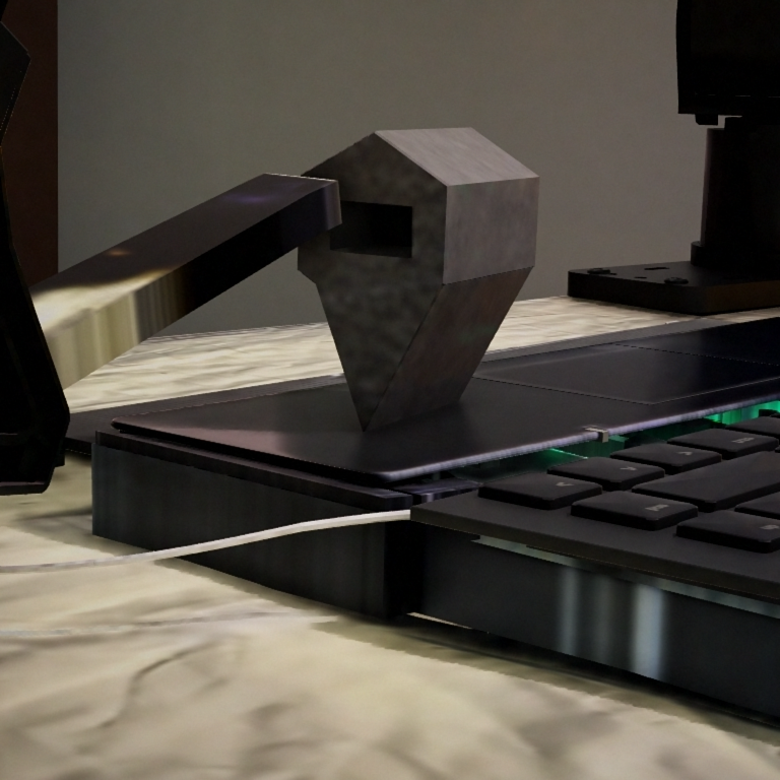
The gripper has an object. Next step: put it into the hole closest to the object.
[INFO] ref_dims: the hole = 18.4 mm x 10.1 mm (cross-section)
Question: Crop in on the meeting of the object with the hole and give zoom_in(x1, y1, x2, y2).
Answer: zoom_in(100, 50, 480, 430)
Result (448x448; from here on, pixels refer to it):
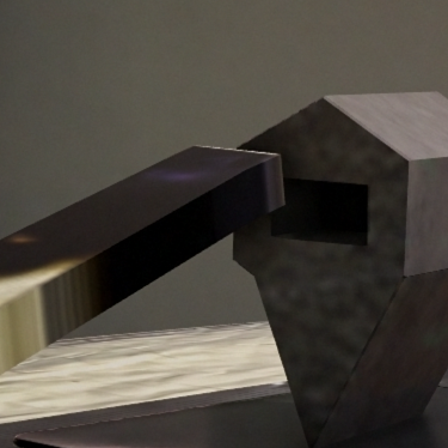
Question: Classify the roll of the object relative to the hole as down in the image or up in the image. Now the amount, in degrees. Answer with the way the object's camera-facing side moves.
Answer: 1° down
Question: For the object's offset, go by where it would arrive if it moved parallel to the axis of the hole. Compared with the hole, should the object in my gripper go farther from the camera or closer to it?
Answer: It should go closer to the camera.
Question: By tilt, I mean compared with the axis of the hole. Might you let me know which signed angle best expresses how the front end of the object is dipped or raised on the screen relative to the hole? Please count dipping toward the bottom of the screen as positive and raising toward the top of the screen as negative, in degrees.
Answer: -11°
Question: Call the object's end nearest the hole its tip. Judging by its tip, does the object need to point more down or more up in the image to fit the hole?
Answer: down
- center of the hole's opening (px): [318, 211]
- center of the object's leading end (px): [240, 174]
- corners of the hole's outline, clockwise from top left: [270, 176], [369, 184], [366, 246], [268, 237]
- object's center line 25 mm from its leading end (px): [165, 213]
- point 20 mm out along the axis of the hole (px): [259, 219]
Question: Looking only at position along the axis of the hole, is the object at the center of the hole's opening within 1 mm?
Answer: no
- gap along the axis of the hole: 7.5 mm
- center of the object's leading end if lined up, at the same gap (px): [297, 213]
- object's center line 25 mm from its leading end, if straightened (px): [160, 181]
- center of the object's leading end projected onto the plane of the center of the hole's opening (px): [262, 171]
